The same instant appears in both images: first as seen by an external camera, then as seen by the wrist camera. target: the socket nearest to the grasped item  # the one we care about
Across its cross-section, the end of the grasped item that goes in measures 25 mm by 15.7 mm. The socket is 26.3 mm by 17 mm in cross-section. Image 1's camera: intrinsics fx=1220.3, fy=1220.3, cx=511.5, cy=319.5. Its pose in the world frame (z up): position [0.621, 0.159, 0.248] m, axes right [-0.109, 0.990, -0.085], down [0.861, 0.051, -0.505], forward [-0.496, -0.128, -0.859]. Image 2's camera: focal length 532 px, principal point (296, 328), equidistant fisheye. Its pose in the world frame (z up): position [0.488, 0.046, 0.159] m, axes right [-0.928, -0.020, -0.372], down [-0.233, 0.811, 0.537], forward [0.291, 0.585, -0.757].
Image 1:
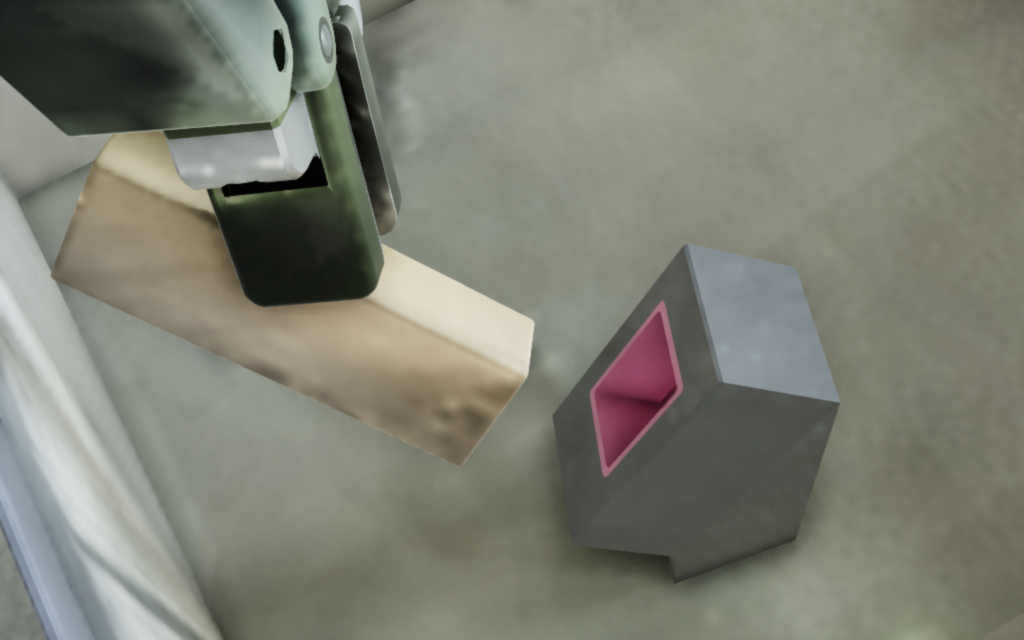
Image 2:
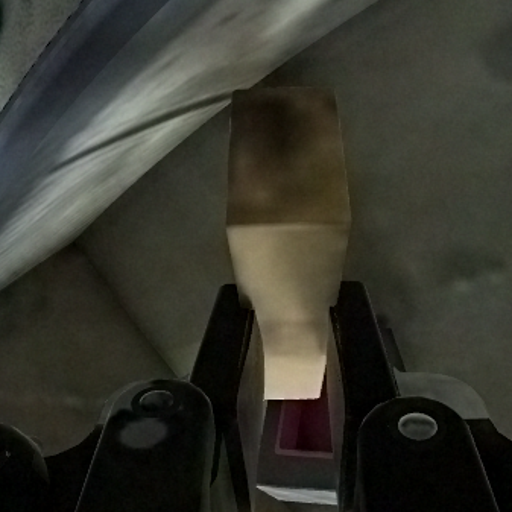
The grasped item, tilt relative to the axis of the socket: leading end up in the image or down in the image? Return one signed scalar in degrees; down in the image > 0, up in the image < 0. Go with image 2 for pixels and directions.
-6

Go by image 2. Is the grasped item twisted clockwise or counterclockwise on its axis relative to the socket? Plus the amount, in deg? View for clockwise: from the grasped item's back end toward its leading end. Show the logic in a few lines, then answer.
Across its leading end, its midline runs from (257, 355) to (317, 352)
Matched to the socket, that would run from (258, 350) to (317, 357)
So it's rolled about 9° counterclockwise
Final answer: counterclockwise, 9°

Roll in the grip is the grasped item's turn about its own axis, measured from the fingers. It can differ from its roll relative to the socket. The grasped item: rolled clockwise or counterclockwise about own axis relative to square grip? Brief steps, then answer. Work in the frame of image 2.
Across its leading end, its midline runs from (257, 355) to (317, 352)
Square in the fingers, that would run from (257, 354) to (317, 353)
So it's rolled about 2° counterclockwise
Final answer: counterclockwise

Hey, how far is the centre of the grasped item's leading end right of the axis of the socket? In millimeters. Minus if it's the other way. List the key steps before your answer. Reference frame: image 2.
Leading end at (287, 353), socket at (312, 407)
Gap along the axis ≈ 23.5 mm
Pushed straight in, it lands at (312, 388)
Its miss has a component of 0.1 px left
Scale that way ≈ 3.33 px/mm
Offset = 0.1 / 3.33 = 0.0 mm
Final answer: 0.0

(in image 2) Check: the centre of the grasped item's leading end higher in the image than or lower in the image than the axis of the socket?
higher

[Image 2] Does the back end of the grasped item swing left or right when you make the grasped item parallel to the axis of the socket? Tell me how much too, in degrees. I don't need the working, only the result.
left, 16°

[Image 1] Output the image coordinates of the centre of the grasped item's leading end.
(498, 394)

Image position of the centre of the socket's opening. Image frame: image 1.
(633, 391)

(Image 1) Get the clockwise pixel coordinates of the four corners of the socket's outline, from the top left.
(659, 309), (678, 389), (607, 469), (593, 392)

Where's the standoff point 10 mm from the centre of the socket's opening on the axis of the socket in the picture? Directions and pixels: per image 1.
(582, 382)

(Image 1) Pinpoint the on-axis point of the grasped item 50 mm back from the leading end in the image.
(230, 268)

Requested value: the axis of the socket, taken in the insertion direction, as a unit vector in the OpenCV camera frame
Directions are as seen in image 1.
[0.91, 0.17, 0.37]

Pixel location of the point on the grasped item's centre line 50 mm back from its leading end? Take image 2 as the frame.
(279, 249)

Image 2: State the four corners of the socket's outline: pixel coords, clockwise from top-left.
(291, 366), (345, 366), (336, 452), (278, 449)

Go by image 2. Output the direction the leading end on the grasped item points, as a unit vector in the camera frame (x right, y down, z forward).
[0.01, 0.40, 0.92]

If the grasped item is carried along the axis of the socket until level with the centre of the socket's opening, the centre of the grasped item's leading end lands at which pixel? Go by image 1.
(618, 413)

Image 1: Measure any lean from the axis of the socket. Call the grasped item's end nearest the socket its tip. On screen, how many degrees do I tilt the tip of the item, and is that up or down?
16°, up

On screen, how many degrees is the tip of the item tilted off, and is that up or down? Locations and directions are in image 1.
16°, down
